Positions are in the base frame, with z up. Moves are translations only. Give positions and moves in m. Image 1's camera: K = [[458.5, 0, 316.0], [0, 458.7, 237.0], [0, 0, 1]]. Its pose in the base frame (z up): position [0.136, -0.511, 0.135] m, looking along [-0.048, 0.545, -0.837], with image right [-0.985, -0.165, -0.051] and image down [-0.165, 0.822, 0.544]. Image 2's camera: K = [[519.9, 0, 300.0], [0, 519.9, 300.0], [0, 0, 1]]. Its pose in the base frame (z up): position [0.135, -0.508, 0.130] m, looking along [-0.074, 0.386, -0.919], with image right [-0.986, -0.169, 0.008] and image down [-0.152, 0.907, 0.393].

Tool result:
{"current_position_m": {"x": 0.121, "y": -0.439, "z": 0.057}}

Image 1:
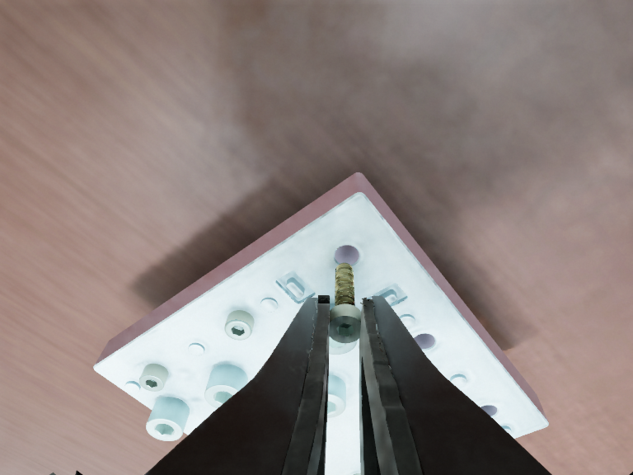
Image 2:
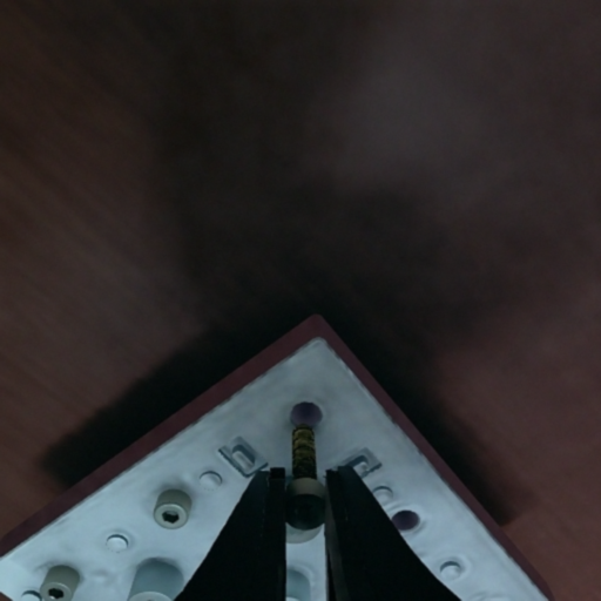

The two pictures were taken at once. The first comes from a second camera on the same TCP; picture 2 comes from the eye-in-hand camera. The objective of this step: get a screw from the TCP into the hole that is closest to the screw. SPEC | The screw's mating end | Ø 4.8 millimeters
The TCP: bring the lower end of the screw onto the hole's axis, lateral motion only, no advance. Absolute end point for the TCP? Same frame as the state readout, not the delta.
{"x": 0.121, "y": -0.442, "z": 0.057}
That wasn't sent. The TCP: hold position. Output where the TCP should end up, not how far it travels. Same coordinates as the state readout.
{"x": 0.121, "y": -0.439, "z": 0.057}
